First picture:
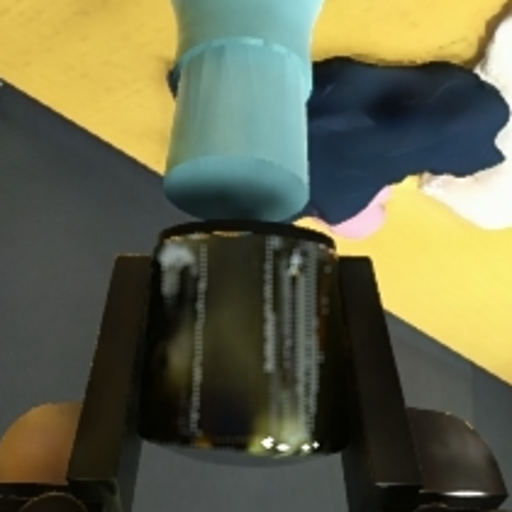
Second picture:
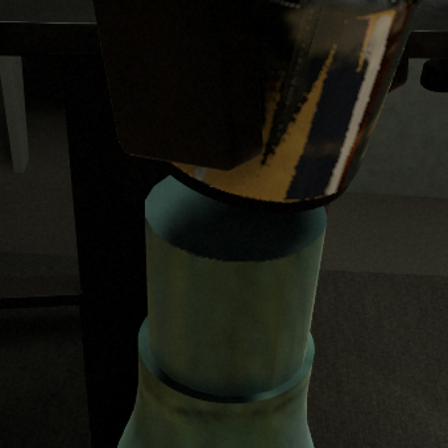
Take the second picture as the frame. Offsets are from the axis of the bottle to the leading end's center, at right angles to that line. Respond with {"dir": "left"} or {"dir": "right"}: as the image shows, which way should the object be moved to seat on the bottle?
{"dir": "left"}
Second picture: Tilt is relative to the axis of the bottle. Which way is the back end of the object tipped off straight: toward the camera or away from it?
The back end is tipped toward the camera.
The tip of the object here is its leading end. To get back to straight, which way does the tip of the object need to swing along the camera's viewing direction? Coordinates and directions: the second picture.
Toward the camera
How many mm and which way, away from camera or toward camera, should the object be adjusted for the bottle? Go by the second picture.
2.4 mm toward the camera.
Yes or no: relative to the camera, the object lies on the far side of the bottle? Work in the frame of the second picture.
Yes
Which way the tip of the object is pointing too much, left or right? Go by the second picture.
It points too much to the left.
